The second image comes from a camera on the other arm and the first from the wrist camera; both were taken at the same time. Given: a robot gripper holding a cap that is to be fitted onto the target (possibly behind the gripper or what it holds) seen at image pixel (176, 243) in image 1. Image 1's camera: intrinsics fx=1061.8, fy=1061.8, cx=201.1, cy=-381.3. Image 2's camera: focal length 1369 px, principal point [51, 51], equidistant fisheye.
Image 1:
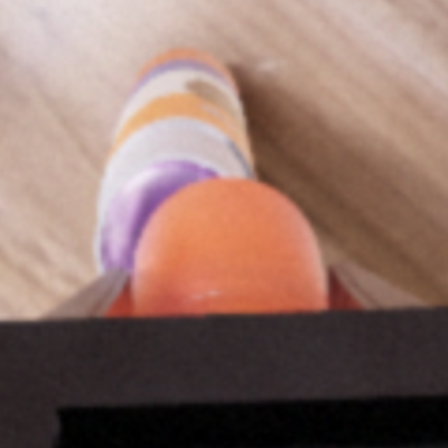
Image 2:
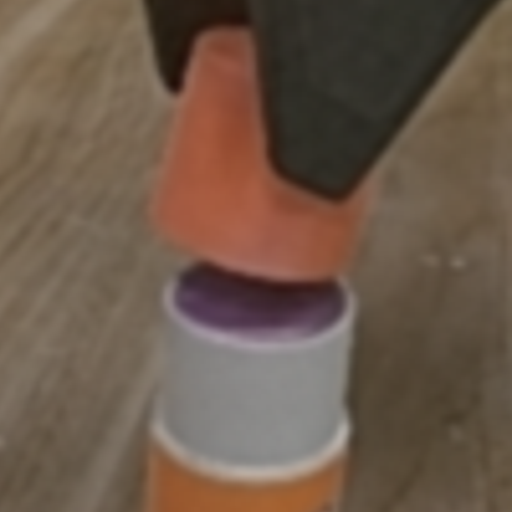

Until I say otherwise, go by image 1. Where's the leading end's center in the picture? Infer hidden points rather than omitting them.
[227, 270]
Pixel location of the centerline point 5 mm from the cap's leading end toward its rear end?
[228, 291]
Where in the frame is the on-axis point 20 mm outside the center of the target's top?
[173, 295]
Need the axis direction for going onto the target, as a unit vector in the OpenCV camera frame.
[-0.01, 0.23, 0.97]
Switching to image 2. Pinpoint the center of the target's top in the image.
[260, 295]
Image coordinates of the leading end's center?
[249, 235]
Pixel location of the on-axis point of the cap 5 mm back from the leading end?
[259, 200]
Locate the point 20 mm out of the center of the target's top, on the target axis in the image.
[270, 152]
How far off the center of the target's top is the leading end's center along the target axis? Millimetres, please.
5 mm
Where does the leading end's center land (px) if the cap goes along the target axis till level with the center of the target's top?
[247, 266]
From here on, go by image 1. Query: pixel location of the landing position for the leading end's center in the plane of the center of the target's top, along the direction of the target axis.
[226, 258]
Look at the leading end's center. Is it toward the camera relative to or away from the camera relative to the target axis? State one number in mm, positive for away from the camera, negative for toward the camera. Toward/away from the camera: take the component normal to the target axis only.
+2
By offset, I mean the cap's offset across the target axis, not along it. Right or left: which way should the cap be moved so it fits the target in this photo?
left
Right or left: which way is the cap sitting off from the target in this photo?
right
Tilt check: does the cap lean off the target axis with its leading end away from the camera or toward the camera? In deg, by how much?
13° toward
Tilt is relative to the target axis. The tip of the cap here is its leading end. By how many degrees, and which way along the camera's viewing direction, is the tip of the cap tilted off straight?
13° toward the camera
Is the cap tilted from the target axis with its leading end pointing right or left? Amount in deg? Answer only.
0°
